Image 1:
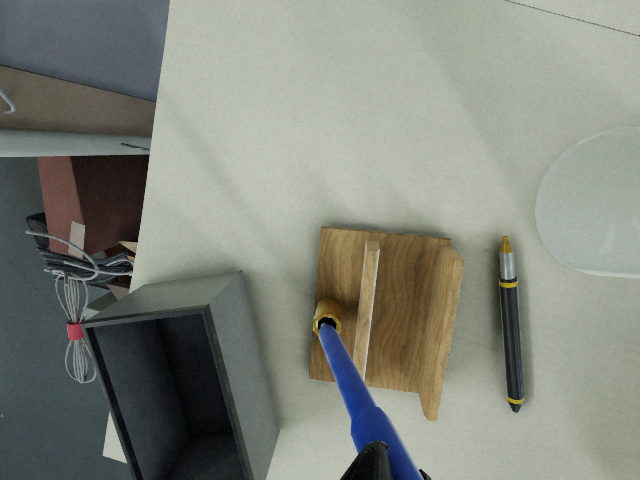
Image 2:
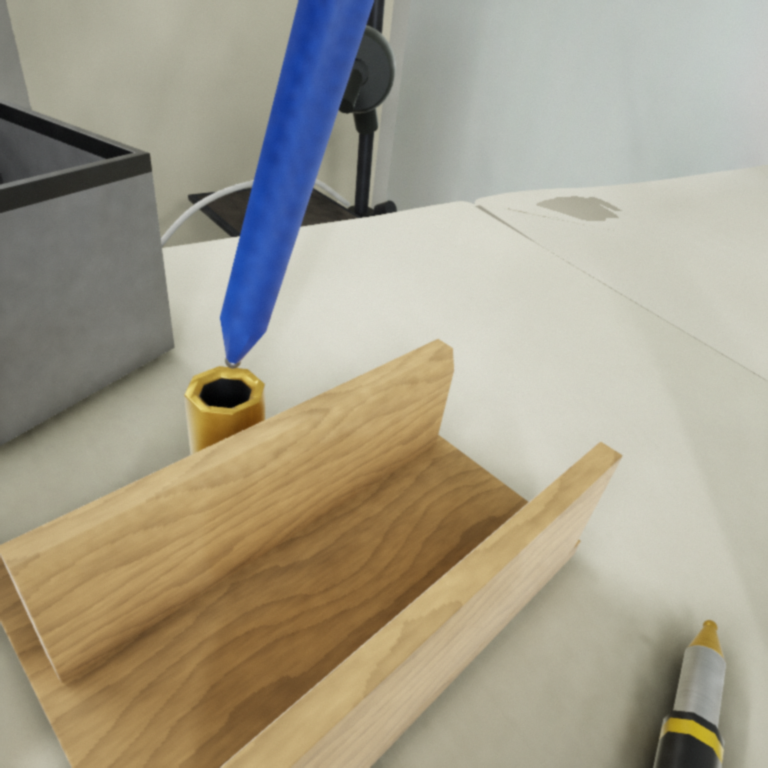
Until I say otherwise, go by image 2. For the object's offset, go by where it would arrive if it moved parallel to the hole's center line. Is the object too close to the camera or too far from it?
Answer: Too far

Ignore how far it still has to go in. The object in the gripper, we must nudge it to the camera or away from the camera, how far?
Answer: To the camera, 3 mm.

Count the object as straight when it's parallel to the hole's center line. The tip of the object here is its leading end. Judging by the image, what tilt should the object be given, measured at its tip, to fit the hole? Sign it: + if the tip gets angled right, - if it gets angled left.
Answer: 13°

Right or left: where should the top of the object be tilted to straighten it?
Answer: left

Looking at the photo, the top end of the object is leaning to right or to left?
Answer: right

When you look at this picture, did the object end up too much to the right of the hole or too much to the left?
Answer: right

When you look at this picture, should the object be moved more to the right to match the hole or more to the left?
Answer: left

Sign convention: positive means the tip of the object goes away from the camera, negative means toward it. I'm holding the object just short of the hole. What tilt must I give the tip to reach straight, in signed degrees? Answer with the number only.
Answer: -10

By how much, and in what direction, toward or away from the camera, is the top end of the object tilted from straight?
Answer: 10° toward the camera
